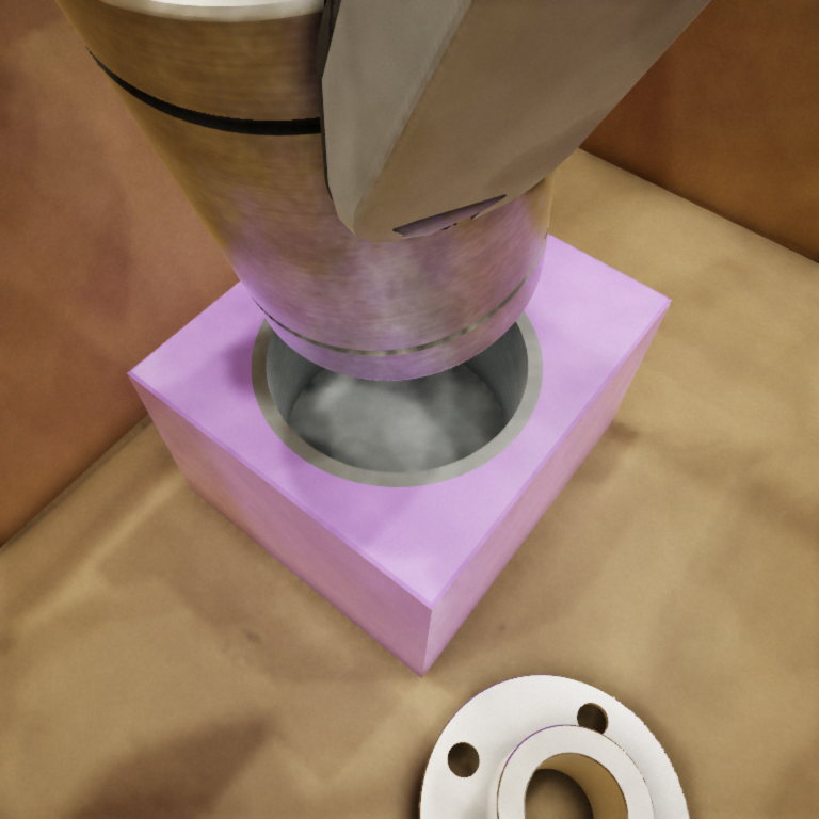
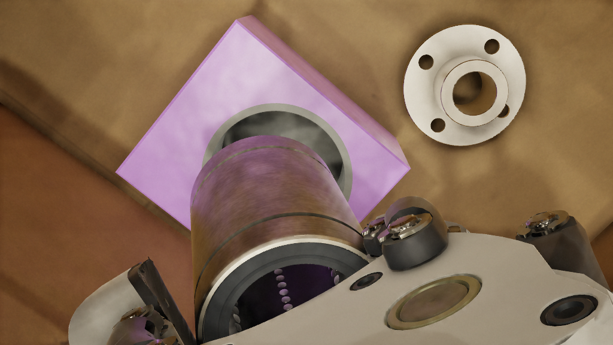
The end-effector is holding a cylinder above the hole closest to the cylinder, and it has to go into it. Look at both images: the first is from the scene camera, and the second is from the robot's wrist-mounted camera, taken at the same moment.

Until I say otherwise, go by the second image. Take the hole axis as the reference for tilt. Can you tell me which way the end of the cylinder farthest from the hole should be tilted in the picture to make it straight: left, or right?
Left
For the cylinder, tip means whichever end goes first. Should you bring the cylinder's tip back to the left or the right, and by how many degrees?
The right, 14°
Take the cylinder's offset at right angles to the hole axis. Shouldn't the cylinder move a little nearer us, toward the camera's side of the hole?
Yes
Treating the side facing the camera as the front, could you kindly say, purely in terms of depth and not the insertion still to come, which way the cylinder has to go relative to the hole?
Toward the front
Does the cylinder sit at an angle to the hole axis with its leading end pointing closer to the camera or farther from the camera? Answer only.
closer
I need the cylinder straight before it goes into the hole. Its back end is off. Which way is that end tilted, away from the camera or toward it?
Away from the camera.
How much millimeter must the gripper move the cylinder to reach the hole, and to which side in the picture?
2 mm to the right
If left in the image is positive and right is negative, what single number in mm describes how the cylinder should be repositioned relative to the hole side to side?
-2 mm
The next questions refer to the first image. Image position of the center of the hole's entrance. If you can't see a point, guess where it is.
x=397, y=356
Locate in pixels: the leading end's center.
x=395, y=244
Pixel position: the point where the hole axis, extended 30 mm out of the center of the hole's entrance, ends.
x=398, y=251
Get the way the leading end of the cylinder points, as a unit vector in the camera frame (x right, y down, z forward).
[0.11, 0.33, 0.94]
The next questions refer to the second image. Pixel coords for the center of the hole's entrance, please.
x=276, y=178
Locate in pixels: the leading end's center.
x=264, y=203
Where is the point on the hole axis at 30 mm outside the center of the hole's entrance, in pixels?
x=270, y=202
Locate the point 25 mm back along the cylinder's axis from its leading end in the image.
x=274, y=238
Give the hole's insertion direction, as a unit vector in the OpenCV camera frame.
[0.03, -0.27, 0.96]
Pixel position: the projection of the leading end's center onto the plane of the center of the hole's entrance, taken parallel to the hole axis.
x=271, y=179
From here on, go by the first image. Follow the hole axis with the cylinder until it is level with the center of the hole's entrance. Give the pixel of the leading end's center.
x=394, y=347
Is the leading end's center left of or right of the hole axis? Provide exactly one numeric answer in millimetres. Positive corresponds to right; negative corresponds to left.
-1
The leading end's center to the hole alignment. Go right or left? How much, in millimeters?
1 mm right
